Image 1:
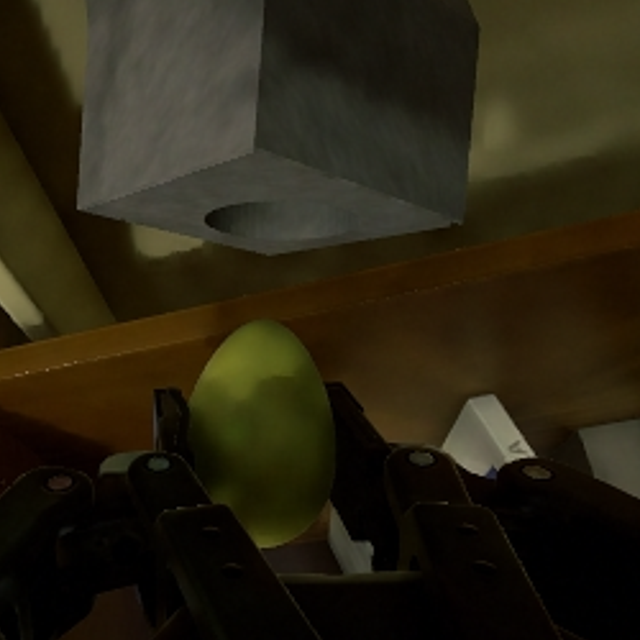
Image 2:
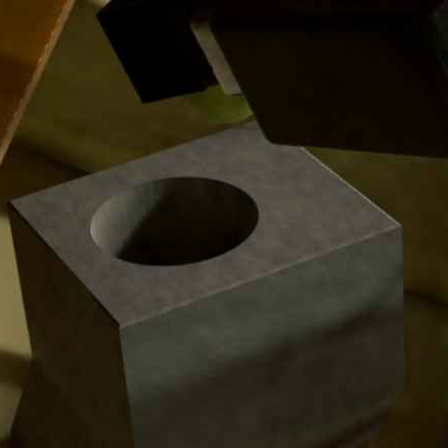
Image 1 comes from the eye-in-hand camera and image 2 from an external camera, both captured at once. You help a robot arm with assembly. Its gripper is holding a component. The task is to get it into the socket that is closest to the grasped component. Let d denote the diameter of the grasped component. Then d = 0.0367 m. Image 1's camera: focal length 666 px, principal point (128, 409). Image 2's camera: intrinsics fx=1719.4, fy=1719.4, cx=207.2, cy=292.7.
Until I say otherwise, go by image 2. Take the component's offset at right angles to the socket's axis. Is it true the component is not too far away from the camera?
Yes

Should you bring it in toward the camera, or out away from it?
Out away from it
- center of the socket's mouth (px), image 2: (174, 219)
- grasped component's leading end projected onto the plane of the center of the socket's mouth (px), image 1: (273, 206)
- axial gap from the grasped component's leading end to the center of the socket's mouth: 0.0264 m
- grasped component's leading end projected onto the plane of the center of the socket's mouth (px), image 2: (237, 219)
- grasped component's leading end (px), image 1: (264, 319)
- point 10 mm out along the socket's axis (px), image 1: (277, 261)
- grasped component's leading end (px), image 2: (228, 118)

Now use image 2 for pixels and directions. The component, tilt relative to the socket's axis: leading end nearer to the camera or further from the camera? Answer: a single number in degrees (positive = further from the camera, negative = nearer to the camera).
1

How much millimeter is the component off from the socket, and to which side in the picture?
14.4 mm to the right
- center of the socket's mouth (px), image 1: (280, 222)
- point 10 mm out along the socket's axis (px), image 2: (170, 182)

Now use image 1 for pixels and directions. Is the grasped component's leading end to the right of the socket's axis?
no

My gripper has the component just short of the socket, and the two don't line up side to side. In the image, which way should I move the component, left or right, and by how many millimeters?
Right, 2.1 mm
